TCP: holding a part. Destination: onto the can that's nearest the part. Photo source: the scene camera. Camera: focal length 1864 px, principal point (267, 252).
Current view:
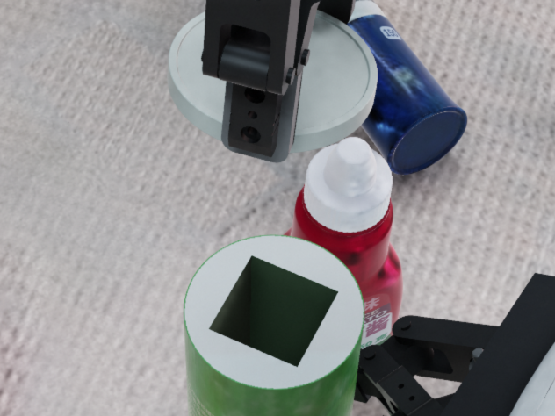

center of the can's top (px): (274, 309)
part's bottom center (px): (271, 83)
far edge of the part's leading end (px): (274, 18)
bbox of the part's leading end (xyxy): [167, 17, 374, 153]
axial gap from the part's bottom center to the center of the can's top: 91.7 mm
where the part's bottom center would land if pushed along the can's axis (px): (263, 237)
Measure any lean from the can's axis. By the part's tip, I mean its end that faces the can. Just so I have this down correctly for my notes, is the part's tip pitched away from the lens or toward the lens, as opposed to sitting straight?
Toward
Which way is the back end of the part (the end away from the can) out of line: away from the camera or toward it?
Away from the camera
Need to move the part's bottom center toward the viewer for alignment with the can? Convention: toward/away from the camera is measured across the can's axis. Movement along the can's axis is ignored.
yes
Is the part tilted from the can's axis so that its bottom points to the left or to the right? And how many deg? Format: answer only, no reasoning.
left, 3.1°
